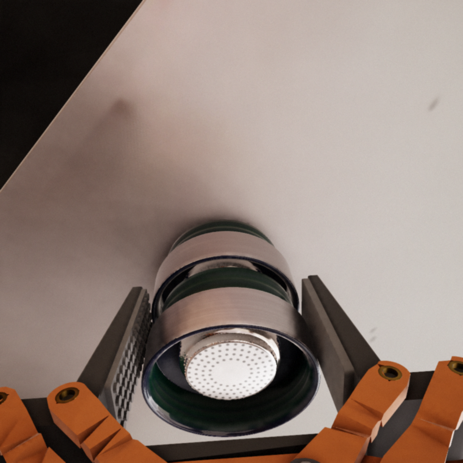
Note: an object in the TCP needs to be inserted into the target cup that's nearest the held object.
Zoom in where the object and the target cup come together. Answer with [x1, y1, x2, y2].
[110, 210, 360, 460]
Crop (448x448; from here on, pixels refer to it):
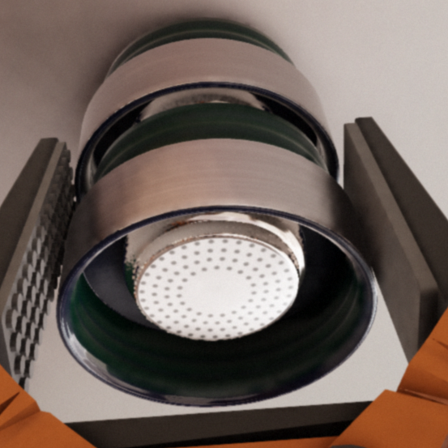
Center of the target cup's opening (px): x=208, y=189
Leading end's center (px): x=210, y=192
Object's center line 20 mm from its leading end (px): x=214, y=255
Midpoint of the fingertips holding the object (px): x=208, y=149
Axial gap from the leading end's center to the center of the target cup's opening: 0.9 mm
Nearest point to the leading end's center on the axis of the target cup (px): x=208, y=192
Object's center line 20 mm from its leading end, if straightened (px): x=215, y=254
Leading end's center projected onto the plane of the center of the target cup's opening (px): x=210, y=190
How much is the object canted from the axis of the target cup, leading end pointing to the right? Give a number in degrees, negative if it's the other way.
1
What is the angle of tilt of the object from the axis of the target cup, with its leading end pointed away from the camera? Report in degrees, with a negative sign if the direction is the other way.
-1
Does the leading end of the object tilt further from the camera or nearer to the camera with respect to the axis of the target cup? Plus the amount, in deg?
1° nearer
